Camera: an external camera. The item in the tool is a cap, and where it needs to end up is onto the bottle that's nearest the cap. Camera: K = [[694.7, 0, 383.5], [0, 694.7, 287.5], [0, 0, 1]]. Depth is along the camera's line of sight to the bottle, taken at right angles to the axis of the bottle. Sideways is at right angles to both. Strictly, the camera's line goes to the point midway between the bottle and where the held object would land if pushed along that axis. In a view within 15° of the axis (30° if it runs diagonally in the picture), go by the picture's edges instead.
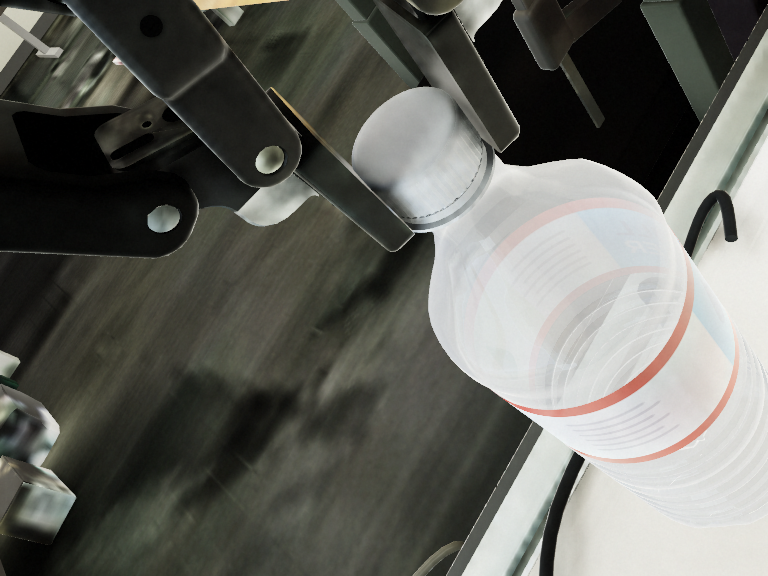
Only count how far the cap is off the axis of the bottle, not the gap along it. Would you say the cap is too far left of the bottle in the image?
Yes
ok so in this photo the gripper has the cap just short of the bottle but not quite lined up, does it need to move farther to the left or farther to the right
farther to the right
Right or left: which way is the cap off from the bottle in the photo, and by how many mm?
Left, 1.6 mm
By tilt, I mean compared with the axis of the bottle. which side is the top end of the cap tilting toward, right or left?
right
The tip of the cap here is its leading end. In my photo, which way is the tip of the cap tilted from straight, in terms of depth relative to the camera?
Away from the camera
